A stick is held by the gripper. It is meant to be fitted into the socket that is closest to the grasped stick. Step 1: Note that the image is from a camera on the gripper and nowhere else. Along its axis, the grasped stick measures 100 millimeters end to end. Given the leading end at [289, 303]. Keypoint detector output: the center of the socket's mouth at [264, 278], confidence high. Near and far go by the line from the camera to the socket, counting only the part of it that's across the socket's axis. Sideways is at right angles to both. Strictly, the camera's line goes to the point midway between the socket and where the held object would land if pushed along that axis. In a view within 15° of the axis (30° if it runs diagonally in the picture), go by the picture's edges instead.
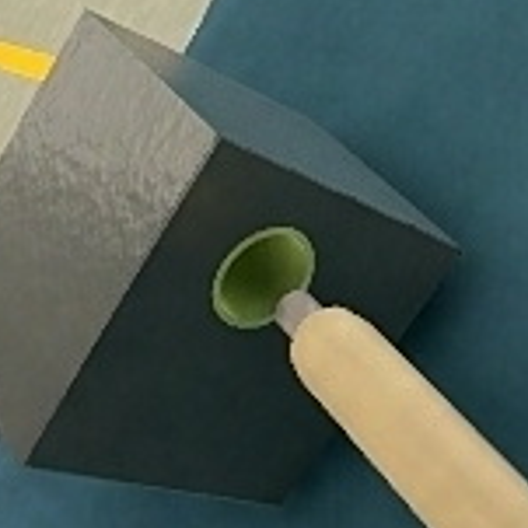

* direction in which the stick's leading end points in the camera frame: [-0.53, -0.61, 0.59]
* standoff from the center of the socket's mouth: 9 mm
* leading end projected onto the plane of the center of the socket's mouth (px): [258, 269]
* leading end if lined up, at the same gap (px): [295, 313]

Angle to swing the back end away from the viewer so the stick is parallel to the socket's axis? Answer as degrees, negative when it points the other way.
-4

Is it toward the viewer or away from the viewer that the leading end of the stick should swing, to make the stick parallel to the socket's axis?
away

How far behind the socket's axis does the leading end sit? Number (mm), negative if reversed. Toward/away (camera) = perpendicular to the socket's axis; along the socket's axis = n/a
-2
